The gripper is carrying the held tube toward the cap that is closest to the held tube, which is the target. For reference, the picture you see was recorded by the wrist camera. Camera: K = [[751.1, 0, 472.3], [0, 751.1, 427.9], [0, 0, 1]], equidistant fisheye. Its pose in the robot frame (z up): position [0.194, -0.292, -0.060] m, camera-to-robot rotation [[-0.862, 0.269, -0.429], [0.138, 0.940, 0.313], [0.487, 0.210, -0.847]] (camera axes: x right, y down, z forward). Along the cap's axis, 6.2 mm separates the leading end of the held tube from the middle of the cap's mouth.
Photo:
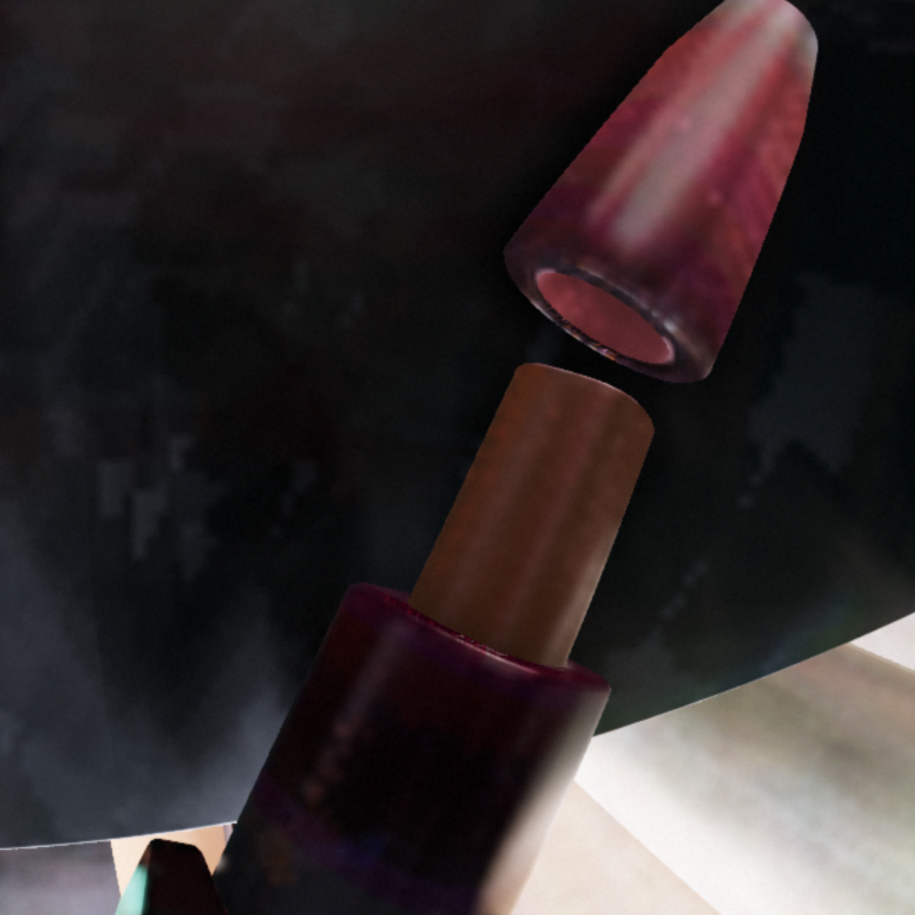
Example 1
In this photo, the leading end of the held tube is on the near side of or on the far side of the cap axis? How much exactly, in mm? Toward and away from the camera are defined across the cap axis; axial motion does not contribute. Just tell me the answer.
Near side, 2 mm

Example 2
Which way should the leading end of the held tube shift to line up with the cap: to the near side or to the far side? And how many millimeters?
Far side, 2 mm

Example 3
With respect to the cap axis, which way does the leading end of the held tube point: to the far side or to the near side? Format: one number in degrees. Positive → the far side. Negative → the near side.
1.5

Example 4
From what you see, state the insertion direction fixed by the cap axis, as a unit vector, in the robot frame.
[-0.72, -0.69, 0.00]

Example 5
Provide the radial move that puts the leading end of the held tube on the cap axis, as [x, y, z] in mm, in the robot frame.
[0.4, -0.5, -2.6]

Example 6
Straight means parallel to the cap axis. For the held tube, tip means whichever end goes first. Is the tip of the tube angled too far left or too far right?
Too far left

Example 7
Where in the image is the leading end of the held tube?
(589, 395)

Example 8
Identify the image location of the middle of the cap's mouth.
(603, 319)

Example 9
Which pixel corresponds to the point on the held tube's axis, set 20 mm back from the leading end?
(483, 645)

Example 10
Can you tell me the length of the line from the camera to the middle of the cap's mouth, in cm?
6.0 cm

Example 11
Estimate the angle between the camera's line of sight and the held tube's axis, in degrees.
76.6°

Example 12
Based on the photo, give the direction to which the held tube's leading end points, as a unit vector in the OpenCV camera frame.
[0.39, -0.91, 0.13]

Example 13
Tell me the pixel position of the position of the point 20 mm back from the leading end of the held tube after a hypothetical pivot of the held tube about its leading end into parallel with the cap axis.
(447, 625)

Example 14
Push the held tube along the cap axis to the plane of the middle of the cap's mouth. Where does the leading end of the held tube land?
(629, 327)

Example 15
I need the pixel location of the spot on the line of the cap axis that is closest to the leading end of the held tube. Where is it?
(563, 385)
